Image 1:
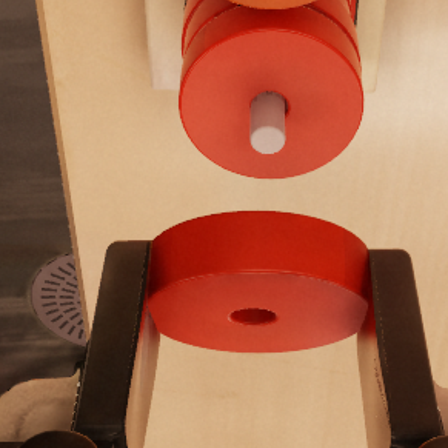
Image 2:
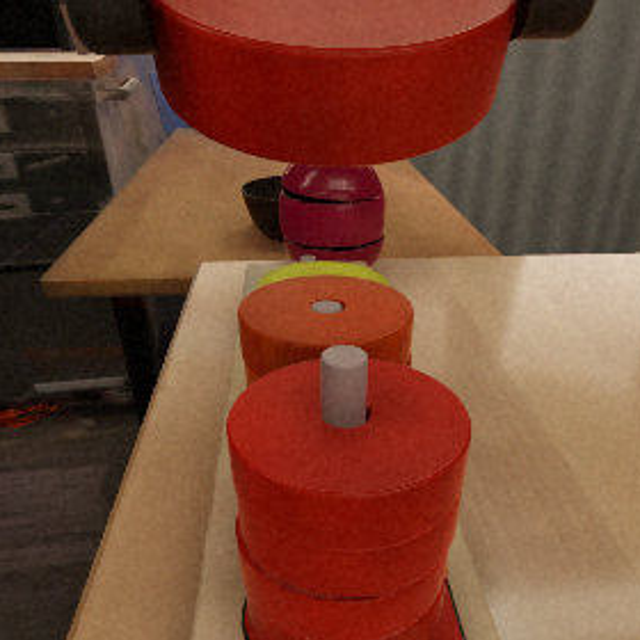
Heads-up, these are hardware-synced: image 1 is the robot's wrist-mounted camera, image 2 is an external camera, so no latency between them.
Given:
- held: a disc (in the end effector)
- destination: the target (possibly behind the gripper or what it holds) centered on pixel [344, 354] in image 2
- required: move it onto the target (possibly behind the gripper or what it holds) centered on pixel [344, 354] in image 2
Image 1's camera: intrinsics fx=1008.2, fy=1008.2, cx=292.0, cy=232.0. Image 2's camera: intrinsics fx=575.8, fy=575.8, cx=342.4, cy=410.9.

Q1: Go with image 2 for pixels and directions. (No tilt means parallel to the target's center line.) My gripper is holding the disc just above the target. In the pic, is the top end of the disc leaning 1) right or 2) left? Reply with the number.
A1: 1
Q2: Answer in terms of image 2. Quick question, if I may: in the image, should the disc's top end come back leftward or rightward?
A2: It should come back 2° leftward.
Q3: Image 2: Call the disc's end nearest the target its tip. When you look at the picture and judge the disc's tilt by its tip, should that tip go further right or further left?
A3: The tip should go further right.
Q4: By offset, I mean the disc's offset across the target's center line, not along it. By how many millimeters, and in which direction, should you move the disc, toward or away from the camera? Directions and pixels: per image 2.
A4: 1.8 mm toward the camera
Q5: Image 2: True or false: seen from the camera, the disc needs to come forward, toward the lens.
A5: True
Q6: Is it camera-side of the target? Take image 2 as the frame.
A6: No.
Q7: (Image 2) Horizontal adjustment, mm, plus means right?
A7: 2.0 mm
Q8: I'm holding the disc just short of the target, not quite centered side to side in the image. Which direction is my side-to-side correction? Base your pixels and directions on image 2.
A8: Rightward.
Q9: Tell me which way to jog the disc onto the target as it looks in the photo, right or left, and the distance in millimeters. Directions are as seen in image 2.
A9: Right, 2.0 millimeters
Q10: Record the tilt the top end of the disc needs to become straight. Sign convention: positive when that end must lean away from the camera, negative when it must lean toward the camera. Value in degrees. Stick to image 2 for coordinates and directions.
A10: 22°
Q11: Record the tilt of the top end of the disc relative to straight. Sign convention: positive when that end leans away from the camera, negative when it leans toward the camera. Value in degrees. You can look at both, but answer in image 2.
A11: -22°
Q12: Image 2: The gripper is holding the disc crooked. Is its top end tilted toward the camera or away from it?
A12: toward
